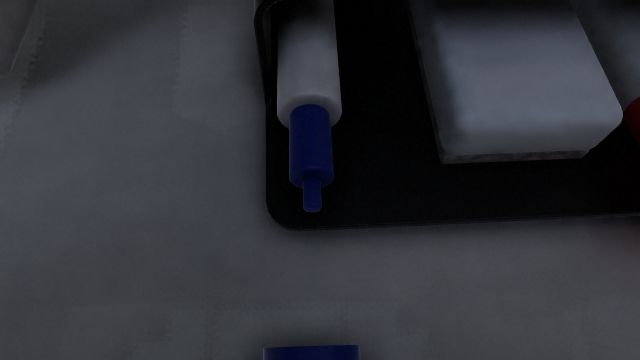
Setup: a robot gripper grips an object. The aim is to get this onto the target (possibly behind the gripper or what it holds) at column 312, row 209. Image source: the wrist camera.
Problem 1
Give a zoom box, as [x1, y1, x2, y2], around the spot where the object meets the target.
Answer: [150, 80, 430, 360]
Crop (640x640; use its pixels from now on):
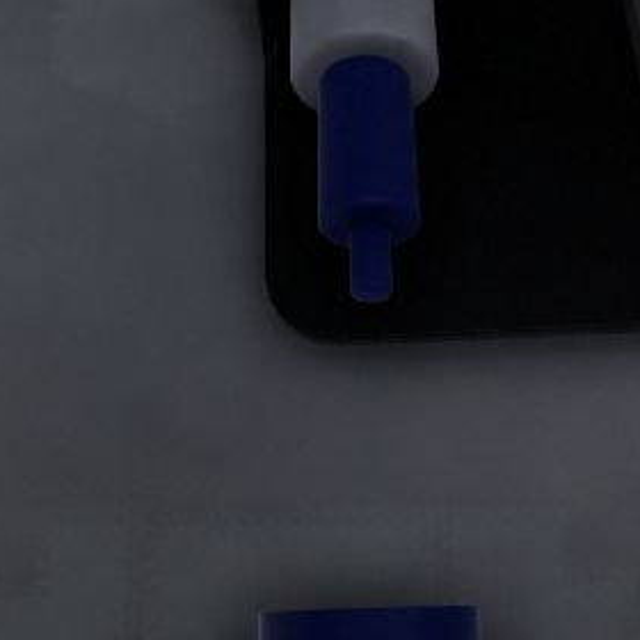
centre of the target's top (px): (371, 296)
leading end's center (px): (369, 610)
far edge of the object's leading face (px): (370, 611)

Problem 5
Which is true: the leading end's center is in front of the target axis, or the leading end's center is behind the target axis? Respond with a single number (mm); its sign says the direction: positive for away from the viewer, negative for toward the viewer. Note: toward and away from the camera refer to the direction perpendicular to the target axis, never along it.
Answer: -2

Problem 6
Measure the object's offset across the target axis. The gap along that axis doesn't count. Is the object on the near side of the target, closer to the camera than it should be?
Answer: Yes
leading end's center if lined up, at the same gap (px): (387, 612)

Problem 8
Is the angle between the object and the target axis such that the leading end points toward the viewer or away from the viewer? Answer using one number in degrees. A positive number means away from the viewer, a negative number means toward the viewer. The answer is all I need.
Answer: -6

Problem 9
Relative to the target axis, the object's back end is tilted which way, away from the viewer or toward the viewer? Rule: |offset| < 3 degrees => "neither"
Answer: away
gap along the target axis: 31 mm
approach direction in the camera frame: [-0.05, -0.88, 0.47]
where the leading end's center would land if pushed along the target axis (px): (356, 287)

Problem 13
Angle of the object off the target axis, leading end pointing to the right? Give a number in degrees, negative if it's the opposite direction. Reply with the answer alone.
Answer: 1

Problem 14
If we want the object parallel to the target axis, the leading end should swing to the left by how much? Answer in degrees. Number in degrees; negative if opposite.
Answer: 1
